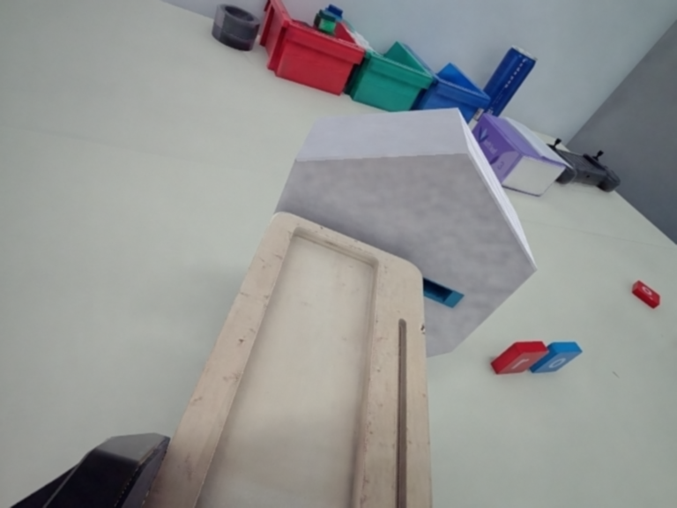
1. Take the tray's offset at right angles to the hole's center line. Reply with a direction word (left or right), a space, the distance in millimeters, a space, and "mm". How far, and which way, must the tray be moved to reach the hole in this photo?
right 17.3 mm
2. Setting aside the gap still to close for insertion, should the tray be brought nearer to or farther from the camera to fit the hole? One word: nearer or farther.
farther
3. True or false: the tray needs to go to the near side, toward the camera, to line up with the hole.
False
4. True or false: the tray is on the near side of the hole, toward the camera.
True
